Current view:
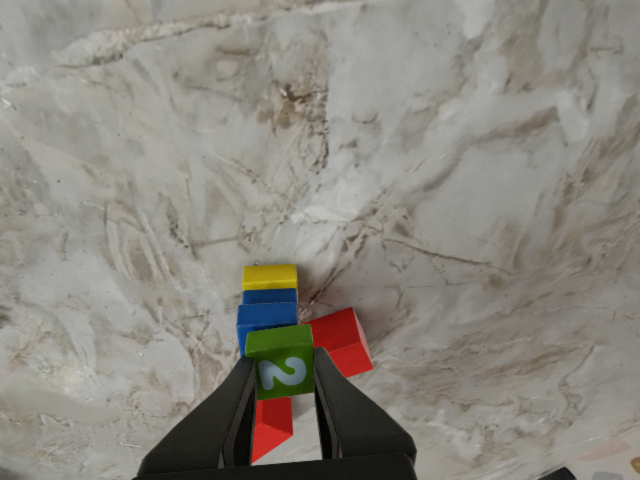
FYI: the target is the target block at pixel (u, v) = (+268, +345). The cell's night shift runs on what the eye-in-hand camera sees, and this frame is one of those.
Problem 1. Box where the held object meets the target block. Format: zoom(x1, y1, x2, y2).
zoom(230, 270, 370, 410)
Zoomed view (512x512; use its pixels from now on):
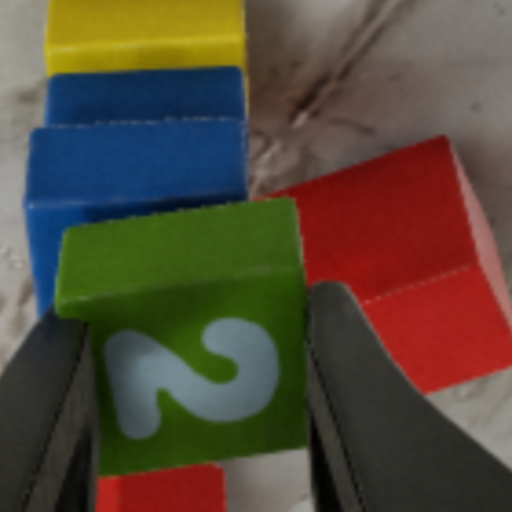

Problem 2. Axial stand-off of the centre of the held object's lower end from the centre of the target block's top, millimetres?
4.8 mm

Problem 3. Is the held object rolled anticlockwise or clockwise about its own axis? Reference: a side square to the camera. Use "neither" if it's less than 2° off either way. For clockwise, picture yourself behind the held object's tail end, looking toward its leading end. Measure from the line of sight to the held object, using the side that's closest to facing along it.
anticlockwise

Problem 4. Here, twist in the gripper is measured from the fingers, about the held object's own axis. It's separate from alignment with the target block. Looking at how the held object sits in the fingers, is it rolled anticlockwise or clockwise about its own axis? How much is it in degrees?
5.7° anticlockwise

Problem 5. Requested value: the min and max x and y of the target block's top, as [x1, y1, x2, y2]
[18, 191, 250, 351]

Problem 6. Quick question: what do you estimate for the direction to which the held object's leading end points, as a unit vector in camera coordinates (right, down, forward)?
[-0.09, -0.40, 0.91]

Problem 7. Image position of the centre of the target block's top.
[140, 274]

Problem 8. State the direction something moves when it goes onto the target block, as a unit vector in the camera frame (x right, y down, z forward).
[-0.11, -0.57, 0.82]

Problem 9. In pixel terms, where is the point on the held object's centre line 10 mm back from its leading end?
[195, 354]

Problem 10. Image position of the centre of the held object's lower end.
[194, 298]

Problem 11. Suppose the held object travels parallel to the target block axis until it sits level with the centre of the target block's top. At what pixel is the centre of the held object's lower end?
[193, 268]

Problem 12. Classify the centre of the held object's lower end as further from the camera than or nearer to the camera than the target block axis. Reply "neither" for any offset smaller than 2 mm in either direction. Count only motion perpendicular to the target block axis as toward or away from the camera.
neither

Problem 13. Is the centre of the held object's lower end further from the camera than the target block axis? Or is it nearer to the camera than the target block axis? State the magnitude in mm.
0.7 mm nearer

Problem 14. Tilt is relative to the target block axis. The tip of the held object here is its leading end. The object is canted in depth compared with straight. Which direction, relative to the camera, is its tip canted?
Away from the camera

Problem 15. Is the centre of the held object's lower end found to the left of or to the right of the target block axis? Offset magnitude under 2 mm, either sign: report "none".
right

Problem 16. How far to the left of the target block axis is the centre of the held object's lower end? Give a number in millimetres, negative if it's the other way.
-6.9

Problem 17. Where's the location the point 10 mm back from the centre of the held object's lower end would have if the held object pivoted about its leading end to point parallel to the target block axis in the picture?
[197, 365]

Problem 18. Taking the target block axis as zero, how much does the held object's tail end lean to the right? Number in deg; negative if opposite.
-1.4

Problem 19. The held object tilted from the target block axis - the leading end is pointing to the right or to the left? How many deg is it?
1.4° right

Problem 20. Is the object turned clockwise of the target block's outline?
No.

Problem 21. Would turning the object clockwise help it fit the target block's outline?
Yes.
